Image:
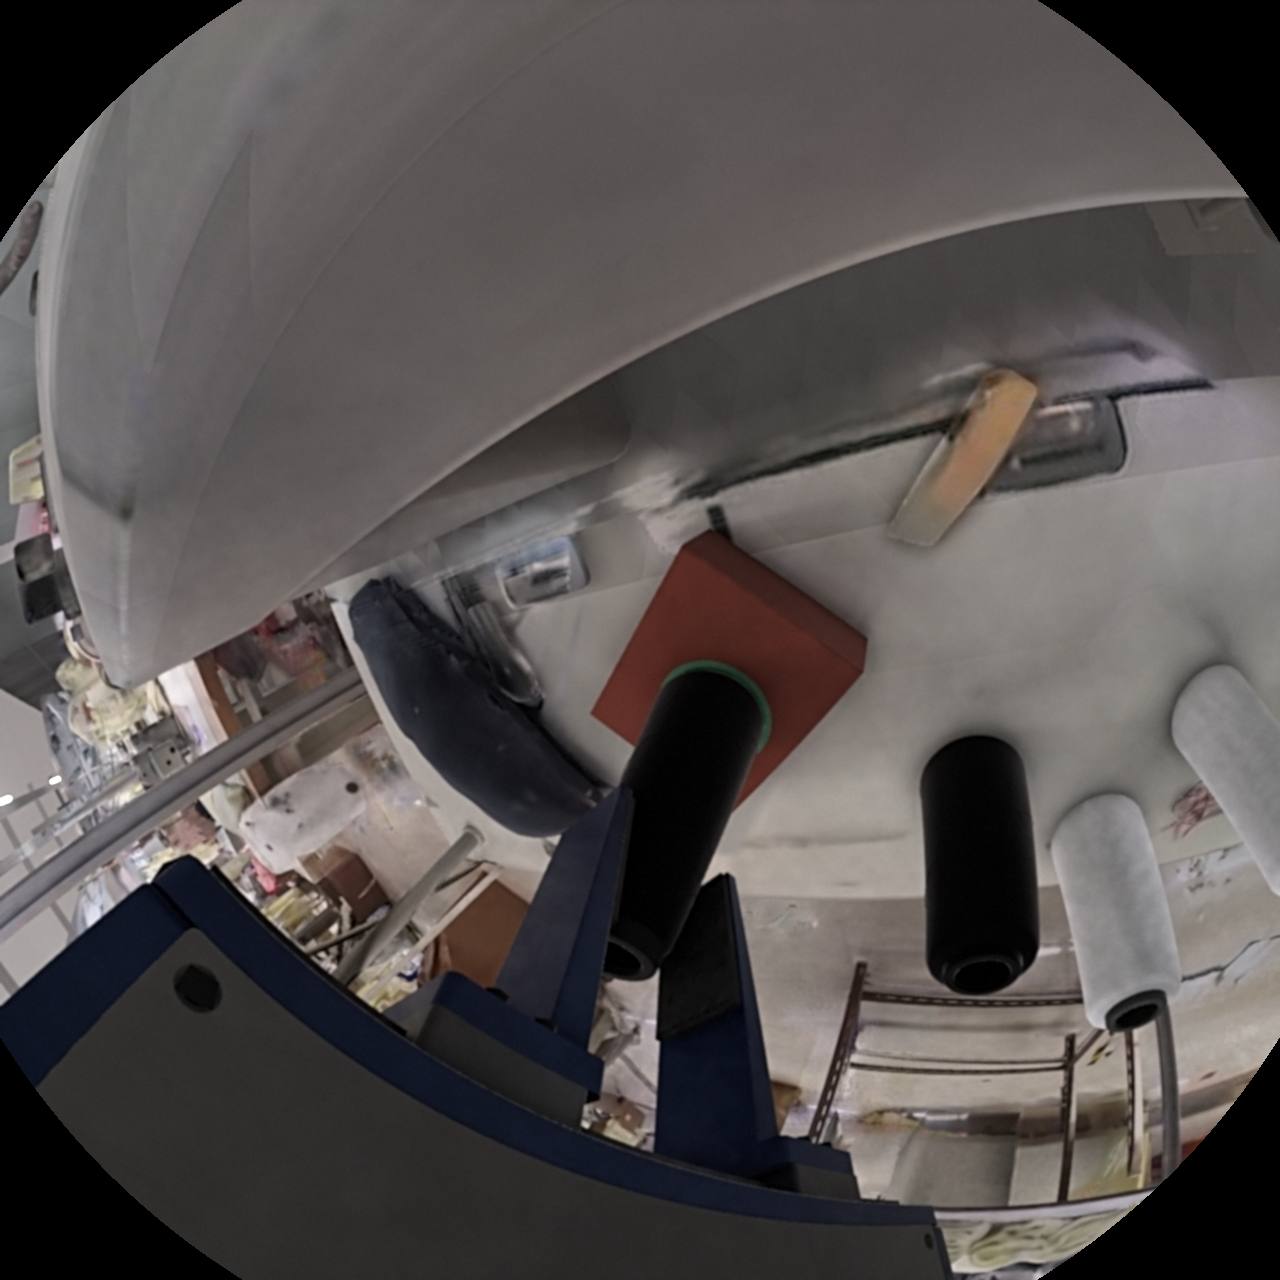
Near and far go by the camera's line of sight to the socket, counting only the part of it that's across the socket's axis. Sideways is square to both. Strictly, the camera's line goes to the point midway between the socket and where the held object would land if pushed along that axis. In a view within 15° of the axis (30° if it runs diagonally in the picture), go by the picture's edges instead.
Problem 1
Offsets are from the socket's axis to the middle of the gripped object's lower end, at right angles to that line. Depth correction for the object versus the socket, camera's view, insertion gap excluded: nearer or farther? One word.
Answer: farther
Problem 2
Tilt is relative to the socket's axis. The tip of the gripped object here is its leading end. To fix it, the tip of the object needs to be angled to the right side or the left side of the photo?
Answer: It needs to be angled to the right side.
